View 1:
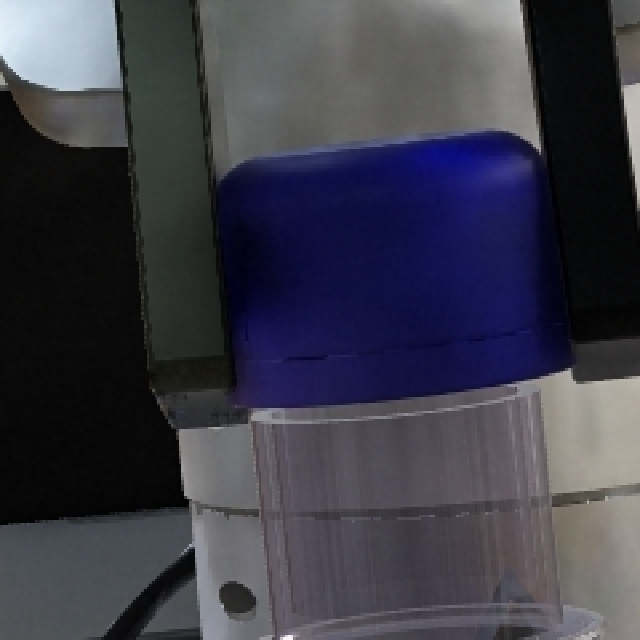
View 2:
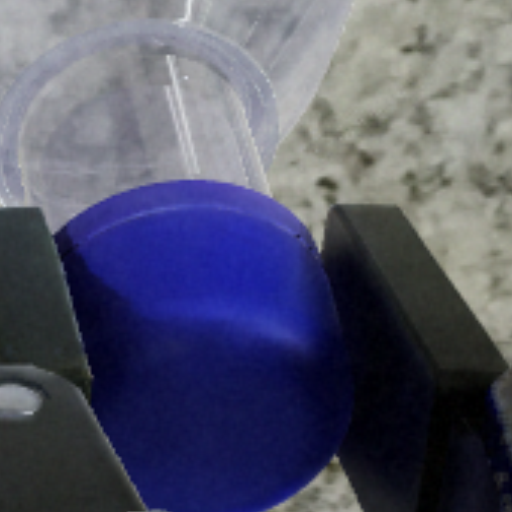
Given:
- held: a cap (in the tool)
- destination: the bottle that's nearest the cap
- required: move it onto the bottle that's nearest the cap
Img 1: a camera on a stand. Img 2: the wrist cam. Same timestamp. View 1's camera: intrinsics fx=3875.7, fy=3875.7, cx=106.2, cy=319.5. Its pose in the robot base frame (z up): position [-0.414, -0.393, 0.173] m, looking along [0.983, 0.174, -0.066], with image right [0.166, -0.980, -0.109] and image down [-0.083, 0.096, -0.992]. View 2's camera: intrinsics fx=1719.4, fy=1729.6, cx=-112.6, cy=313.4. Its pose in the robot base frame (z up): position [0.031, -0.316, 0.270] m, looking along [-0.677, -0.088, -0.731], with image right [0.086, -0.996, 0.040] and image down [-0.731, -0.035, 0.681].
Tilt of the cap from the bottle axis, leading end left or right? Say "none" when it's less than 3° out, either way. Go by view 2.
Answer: none

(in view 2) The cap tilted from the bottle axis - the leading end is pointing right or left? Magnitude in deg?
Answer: right, 1°

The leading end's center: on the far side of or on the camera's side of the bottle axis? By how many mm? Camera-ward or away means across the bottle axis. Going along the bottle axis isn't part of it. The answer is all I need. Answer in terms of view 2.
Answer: far side, 1.9 mm

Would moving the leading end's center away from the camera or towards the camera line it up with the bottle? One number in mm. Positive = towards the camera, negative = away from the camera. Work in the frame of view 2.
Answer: 1.9
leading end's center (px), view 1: (401, 383)
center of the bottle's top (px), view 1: (394, 402)
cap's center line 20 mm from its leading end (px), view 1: (374, 152)
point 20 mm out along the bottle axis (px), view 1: (370, 172)
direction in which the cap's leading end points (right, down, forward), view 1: [0.12, 0.99, 0.07]
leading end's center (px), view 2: (170, 296)
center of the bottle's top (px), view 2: (162, 272)
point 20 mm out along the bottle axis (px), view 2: (195, 416)
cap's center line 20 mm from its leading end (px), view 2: (203, 442)
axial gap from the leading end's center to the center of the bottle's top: 1.8 mm
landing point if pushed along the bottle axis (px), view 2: (167, 284)
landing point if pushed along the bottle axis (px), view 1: (403, 403)

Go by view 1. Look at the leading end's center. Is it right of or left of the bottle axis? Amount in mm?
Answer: right, 0.7 mm

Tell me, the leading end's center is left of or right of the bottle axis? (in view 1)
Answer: right

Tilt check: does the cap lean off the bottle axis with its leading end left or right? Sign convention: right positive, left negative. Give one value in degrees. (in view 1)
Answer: 1
